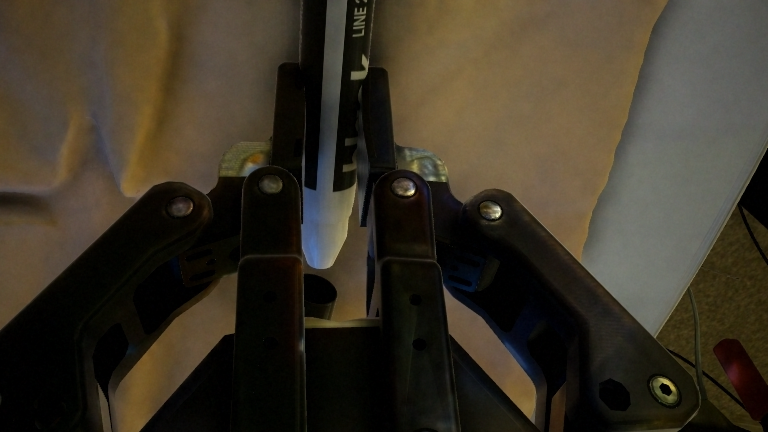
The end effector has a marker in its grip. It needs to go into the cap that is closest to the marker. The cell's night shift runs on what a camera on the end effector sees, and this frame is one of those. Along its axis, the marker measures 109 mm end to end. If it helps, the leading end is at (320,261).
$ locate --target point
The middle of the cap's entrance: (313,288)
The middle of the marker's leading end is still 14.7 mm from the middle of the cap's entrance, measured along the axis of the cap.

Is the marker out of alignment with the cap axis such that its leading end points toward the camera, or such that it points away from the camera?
away
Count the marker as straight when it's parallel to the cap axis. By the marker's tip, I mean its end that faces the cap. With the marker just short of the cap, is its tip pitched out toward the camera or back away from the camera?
Back away from the camera
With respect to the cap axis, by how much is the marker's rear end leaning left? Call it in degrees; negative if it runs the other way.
13
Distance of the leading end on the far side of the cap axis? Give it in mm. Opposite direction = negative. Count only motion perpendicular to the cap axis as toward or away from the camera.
-6.1
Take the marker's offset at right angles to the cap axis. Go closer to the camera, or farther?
Farther.
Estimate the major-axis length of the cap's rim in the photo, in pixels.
46
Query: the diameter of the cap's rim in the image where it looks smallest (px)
27
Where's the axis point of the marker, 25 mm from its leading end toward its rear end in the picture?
(325,188)
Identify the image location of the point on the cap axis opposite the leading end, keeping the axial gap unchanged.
(327,251)
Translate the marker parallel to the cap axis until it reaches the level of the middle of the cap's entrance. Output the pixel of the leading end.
(307,298)
